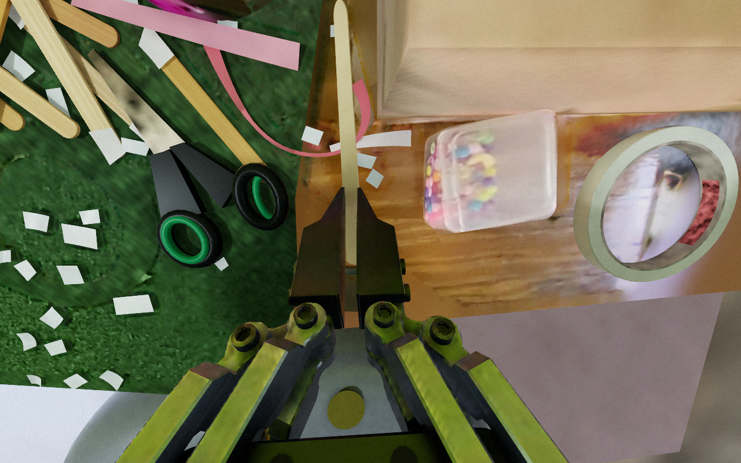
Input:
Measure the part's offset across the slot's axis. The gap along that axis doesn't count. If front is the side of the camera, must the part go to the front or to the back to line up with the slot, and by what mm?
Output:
To the front, 2.8 mm.
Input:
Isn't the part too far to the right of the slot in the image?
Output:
Yes
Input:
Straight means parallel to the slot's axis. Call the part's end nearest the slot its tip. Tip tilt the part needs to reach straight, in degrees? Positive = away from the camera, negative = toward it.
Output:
+5°
